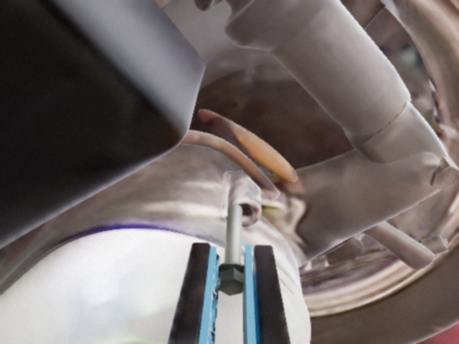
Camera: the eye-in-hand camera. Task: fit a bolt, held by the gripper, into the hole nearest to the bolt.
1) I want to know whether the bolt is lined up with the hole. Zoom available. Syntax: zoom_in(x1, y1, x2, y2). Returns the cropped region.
zoom_in(180, 160, 300, 280)
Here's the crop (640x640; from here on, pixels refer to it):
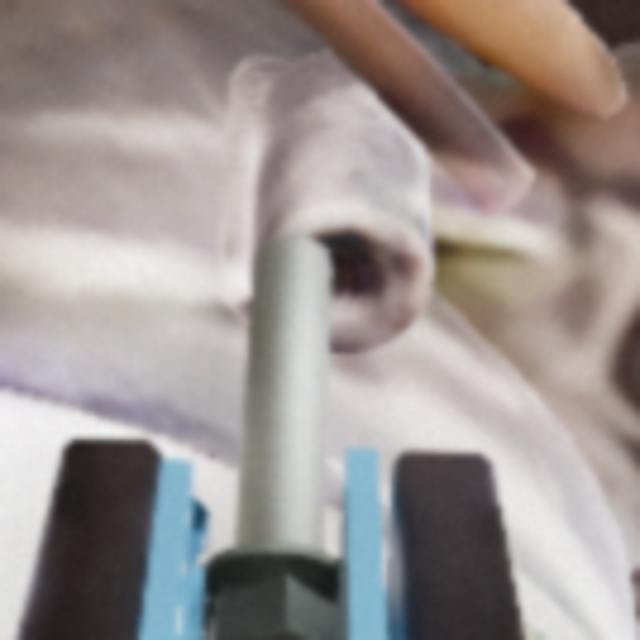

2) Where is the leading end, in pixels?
[292, 260]

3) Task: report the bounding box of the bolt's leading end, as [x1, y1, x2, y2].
[254, 230, 331, 289]

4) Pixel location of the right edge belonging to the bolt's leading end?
[332, 262]

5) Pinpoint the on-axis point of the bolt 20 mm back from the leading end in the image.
[283, 448]

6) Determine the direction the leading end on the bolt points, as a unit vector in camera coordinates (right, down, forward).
[0.04, -0.58, 0.81]

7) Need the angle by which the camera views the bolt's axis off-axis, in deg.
40

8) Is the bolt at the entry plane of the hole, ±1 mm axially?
No

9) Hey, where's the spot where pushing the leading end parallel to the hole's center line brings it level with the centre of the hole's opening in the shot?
[296, 209]

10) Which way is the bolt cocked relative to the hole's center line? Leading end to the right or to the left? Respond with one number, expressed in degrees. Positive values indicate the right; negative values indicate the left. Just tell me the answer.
-1

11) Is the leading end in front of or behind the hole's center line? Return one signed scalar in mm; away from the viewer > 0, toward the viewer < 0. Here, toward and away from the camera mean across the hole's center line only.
-6.9

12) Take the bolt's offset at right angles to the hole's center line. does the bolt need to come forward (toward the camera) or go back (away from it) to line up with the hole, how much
back, 6.9 mm

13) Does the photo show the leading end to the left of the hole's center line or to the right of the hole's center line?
Left

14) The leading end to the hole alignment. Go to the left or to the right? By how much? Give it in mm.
3.8 mm right

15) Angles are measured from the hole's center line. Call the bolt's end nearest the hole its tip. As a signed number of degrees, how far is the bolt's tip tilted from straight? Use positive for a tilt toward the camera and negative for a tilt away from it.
+6°

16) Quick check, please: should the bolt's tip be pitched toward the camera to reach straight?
No

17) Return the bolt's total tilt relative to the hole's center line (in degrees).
6
